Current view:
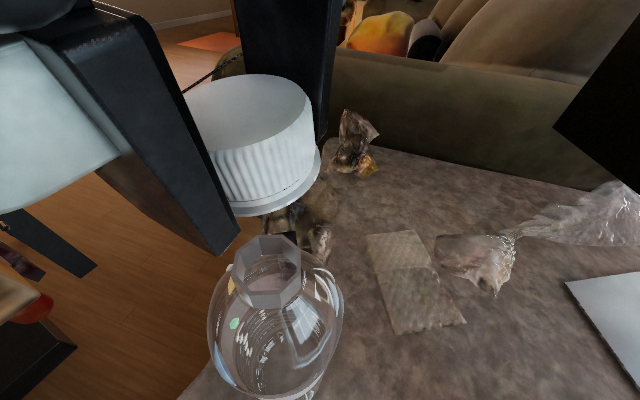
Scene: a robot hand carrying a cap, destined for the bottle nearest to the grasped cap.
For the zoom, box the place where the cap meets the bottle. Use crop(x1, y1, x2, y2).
crop(80, 90, 360, 370)
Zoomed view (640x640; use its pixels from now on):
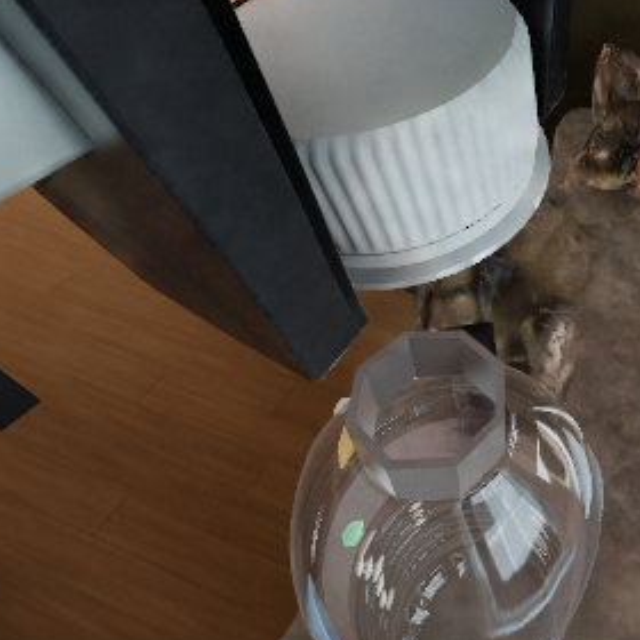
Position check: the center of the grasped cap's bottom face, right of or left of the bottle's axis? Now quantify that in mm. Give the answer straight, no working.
2 mm right
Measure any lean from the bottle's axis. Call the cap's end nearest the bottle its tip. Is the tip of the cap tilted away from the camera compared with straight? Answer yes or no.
yes
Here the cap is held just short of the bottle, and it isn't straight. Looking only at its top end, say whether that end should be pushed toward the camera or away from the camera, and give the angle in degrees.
Away from the camera, 4°
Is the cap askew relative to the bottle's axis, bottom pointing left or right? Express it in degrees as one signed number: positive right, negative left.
8
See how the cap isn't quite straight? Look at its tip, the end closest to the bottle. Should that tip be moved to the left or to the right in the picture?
Left
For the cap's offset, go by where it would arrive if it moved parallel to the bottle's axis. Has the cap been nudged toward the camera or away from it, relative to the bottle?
Away from it
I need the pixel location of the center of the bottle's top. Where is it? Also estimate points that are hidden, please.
(428, 392)
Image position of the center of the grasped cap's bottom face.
(406, 172)
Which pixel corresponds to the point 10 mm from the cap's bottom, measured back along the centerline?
(377, 92)
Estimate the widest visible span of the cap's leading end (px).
298
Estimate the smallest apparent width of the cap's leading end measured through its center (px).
194
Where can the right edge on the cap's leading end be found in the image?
(543, 139)
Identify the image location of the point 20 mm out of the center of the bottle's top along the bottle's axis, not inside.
(411, 310)
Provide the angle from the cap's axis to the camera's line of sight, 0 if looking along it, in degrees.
50
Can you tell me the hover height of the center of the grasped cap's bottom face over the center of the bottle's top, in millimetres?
37
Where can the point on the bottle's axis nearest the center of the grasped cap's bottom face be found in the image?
(389, 201)
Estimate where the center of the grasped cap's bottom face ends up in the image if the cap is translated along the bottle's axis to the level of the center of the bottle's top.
(438, 365)
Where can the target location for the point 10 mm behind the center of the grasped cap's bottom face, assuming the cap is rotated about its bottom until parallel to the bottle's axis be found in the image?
(392, 86)
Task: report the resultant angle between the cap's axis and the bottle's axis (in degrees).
9
